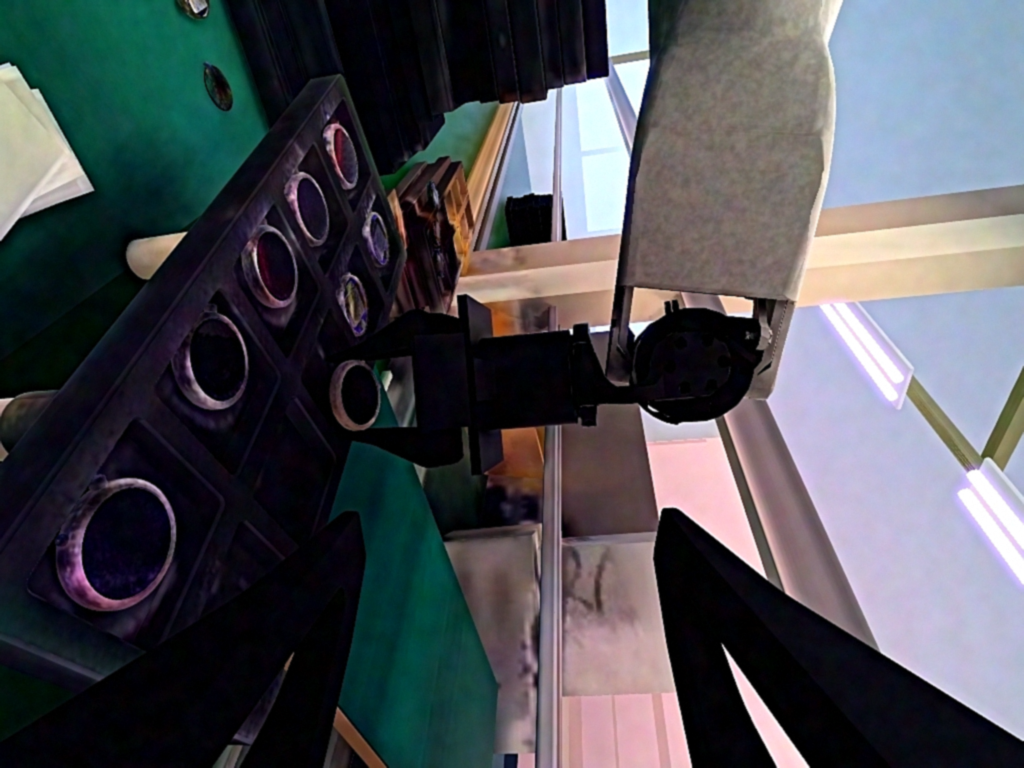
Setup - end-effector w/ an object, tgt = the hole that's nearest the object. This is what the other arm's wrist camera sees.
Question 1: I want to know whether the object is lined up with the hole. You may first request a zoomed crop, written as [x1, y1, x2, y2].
[210, 260, 490, 540]
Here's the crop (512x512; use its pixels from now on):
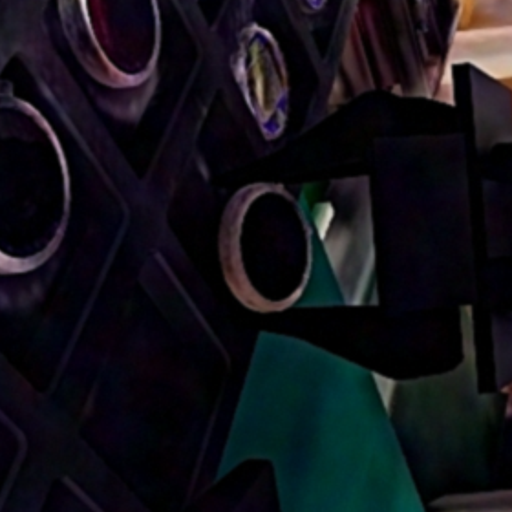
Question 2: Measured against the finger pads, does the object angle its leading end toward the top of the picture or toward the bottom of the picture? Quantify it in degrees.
0°
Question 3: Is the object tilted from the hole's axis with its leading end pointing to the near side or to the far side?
Far side
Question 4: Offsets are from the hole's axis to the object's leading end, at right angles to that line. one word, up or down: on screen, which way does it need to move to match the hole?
up
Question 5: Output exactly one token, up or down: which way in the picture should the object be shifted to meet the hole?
up
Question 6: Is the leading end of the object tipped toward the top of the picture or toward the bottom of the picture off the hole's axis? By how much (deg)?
Down, 1°
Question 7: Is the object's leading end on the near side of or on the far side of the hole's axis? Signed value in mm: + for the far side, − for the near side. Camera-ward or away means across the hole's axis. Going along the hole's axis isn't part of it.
-1.9
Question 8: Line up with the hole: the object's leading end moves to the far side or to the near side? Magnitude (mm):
Far side, 1.9 mm
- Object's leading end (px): (257,248)
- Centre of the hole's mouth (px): (230,209)
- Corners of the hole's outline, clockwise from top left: (219,83), (281,203), (240,335), (164,217)
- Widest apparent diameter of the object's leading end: 126 px
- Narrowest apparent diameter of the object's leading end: 80 px
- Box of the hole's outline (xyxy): [164, 83, 281, 335]
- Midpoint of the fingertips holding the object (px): (227,251)
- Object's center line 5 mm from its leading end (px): (268,247)
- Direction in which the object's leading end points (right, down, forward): [-0.93, 0.08, 0.36]
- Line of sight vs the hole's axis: 64°
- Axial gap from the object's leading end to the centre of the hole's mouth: 9.6 mm
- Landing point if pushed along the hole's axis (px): (231,250)
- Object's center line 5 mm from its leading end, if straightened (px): (270,247)
